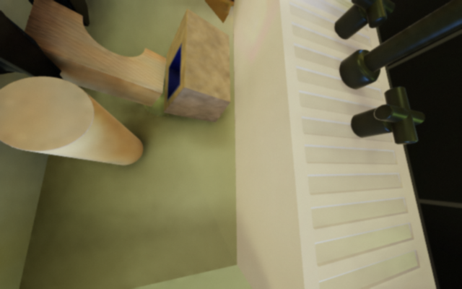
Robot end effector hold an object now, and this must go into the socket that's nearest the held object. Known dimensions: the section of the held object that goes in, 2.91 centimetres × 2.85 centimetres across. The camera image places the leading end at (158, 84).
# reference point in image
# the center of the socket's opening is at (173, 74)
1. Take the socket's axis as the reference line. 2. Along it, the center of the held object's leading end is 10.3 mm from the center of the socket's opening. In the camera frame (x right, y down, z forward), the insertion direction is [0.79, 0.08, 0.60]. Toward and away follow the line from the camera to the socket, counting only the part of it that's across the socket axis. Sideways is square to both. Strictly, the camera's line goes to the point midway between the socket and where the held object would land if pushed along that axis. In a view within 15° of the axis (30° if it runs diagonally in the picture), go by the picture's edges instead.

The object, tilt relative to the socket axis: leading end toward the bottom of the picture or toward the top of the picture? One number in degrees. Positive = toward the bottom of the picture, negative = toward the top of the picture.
5
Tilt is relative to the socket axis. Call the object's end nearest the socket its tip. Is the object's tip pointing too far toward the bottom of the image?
Yes
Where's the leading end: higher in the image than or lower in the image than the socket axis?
lower
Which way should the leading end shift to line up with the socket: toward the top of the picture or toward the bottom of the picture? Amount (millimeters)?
10.6 mm up
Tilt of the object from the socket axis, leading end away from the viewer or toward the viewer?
away
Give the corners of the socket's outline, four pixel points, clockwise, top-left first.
(180, 46), (179, 83), (167, 99), (169, 67)
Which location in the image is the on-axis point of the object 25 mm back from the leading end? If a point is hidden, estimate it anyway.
(120, 69)
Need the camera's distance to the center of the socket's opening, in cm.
14.5 cm
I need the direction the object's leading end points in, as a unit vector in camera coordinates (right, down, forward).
[0.74, 0.14, 0.66]
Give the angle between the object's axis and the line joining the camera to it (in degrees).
78
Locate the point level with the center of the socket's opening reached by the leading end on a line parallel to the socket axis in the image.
(171, 88)
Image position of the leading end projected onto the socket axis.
(160, 70)
